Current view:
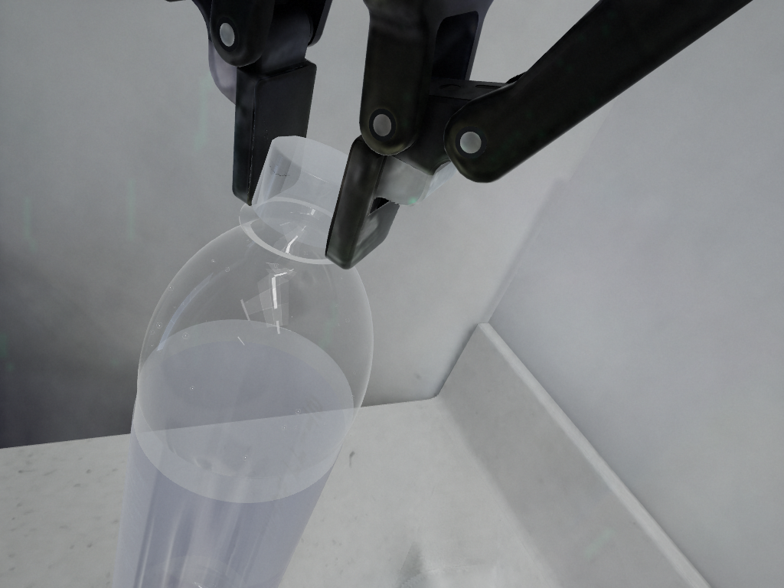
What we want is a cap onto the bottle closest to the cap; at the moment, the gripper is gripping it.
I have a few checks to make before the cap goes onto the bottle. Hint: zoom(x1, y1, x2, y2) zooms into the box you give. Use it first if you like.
zoom(200, 100, 440, 340)
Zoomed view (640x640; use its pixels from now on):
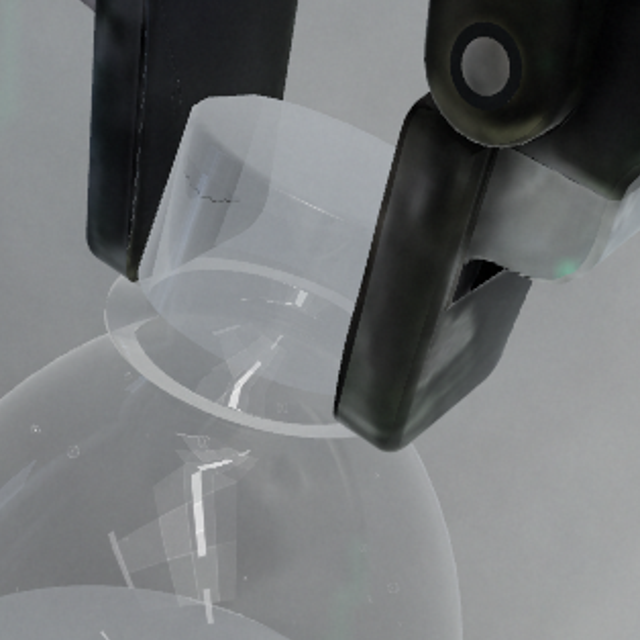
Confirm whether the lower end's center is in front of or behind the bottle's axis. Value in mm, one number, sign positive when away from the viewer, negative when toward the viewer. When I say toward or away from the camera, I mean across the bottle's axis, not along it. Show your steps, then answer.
Lower end at (279, 317), bottle at (270, 331)
Gap along the axis ≈ 1.6 mm
Pushed straight on, it lands at (275, 330)
Its miss has a component of 2.7 px away from the viewer
Scale that way ≈ 4.32 px/mm
Offset = 2.7 / 4.32 = 0.6 mm
Answer: 0.6
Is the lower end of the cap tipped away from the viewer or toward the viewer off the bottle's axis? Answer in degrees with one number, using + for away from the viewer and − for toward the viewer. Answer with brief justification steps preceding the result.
If it were straight, the cap would be seen about 64° from end-on
It's seen about 67° from end-on
Its upper end leans 67 - 64 = 3° away from the viewer, so its lower end points toward the viewer
Answer: -3
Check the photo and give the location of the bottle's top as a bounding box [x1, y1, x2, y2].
[107, 252, 422, 422]
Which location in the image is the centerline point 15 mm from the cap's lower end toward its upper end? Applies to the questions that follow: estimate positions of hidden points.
(330, 187)
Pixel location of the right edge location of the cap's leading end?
(410, 369)
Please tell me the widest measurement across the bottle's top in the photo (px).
325 px
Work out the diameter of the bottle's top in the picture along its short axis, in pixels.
144 px
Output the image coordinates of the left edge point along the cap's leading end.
(140, 261)
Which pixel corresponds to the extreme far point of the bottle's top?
(289, 268)
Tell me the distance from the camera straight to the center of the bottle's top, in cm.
14.4 cm
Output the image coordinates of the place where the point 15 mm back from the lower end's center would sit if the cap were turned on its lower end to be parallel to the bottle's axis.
(317, 185)
